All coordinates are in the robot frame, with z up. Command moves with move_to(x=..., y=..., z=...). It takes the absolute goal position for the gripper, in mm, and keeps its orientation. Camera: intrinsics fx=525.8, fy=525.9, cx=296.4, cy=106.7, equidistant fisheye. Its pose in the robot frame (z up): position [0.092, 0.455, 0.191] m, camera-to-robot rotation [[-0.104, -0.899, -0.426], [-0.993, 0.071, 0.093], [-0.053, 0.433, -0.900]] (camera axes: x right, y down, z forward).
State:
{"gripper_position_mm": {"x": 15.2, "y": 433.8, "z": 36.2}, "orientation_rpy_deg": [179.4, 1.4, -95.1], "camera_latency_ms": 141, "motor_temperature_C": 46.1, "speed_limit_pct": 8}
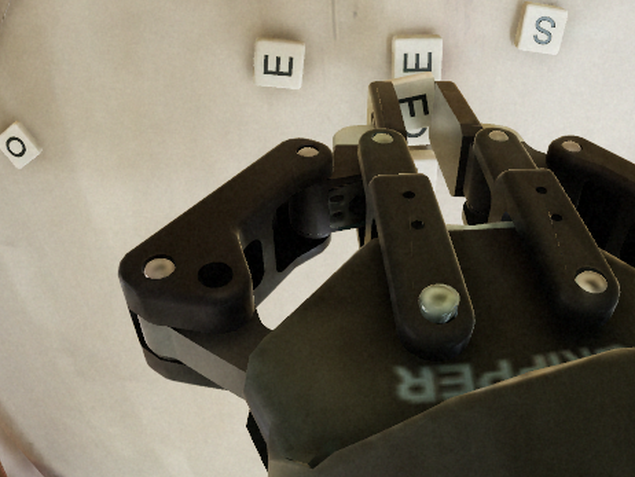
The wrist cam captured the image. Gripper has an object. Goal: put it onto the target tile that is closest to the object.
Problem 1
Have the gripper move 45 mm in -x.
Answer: move_to(x=-29.8, y=433.8, z=36.2)

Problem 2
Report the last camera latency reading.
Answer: 141 ms
